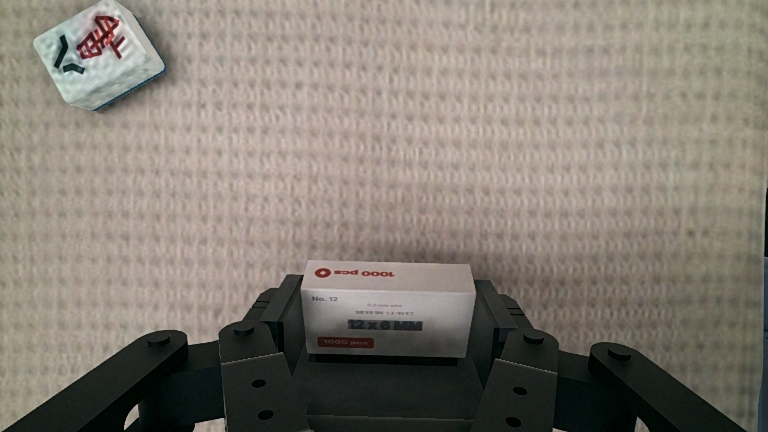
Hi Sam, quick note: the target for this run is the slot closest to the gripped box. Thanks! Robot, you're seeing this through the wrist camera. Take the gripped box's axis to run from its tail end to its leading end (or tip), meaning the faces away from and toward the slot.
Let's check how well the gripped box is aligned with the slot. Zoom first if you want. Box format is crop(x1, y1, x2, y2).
crop(250, 112, 570, 432)
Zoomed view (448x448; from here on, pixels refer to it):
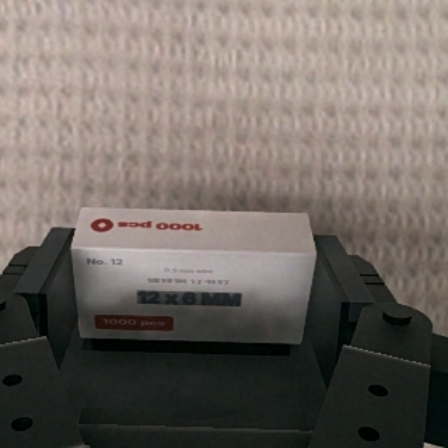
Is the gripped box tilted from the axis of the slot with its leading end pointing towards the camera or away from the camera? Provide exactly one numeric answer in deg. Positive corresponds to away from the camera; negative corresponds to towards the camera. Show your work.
If it were straight, the gripped box would be seen about 58° from end-on
It's seen about 42° from end-on
Its tail end leans 58 - 42 = 16° towards the camera, so its leading end points away from the camera
=> 16
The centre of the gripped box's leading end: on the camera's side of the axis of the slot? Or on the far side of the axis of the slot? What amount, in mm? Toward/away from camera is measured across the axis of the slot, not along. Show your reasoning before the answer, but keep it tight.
Leading end at (190, 318), slot at (191, 335)
Gap along the axis ≈ 7.2 mm
Pushed straight in, it lands at (190, 342)
Its miss has a component of 7.7 px towards the camera
Scale that way ≈ 2.19 px/mm
Offset = 7.7 / 2.19 = 3.5 mm
=> 3.5 mm to the camera's side
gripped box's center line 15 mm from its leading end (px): (192, 276)
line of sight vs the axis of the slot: 57°
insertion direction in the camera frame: [-0.02, 0.96, 0.28]
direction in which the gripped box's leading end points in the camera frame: [-0.02, 0.85, 0.53]
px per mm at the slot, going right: 3.7
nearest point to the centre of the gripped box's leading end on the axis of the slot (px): (192, 311)
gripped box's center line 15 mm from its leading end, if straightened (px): (192, 266)
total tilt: 16°
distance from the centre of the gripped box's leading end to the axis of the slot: 3.5 mm
